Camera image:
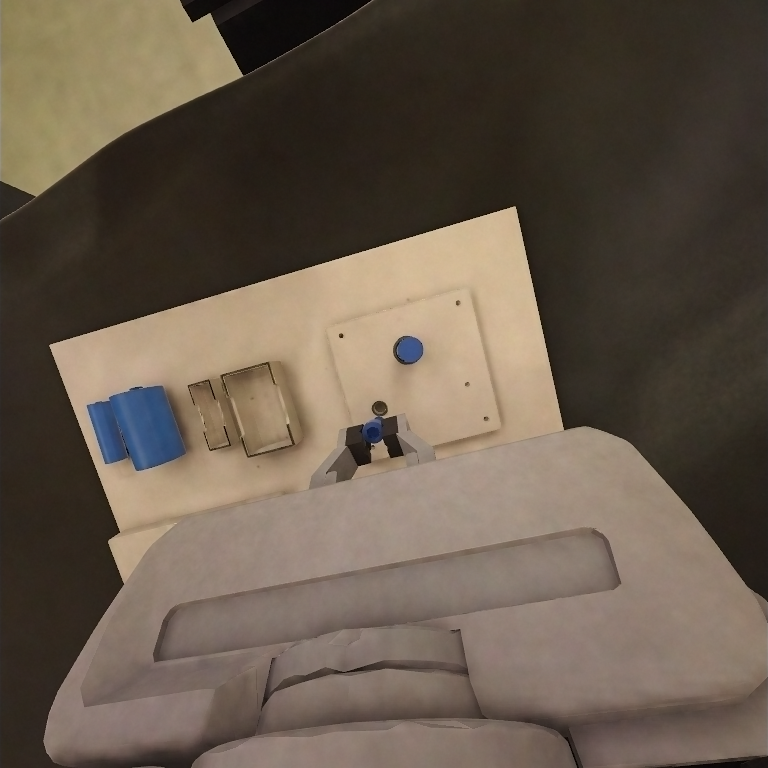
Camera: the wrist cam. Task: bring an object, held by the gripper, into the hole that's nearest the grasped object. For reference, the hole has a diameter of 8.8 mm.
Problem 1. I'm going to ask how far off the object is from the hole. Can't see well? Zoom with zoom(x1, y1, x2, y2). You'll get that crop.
zoom(330, 370, 430, 470)
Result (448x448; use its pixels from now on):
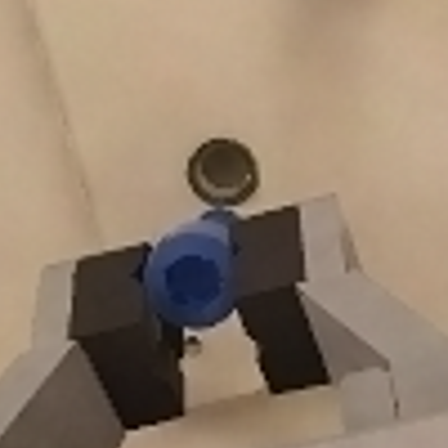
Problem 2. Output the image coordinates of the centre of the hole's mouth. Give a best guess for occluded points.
(223, 173)
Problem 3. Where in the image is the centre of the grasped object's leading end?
(220, 234)
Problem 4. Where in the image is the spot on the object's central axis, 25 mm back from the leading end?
(195, 275)
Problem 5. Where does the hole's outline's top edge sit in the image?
(223, 147)
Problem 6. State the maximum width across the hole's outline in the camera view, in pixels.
52 px
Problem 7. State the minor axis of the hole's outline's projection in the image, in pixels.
51 px
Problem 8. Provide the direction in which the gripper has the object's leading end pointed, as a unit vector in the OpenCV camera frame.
[0.11, -0.08, 0.99]
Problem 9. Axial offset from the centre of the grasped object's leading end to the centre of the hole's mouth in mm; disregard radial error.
Hard to tell from nearly end-on: probably 25 to 48 mm. A look from the side would settle it.
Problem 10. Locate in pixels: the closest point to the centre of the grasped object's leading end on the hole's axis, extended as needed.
(212, 213)
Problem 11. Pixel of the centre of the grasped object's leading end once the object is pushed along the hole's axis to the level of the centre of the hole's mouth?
(229, 190)
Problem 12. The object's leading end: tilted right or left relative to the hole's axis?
Right
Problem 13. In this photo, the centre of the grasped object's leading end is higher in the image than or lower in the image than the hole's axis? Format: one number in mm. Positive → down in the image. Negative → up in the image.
3.1
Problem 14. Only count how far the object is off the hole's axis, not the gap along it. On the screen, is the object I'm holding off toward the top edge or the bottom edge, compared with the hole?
bottom
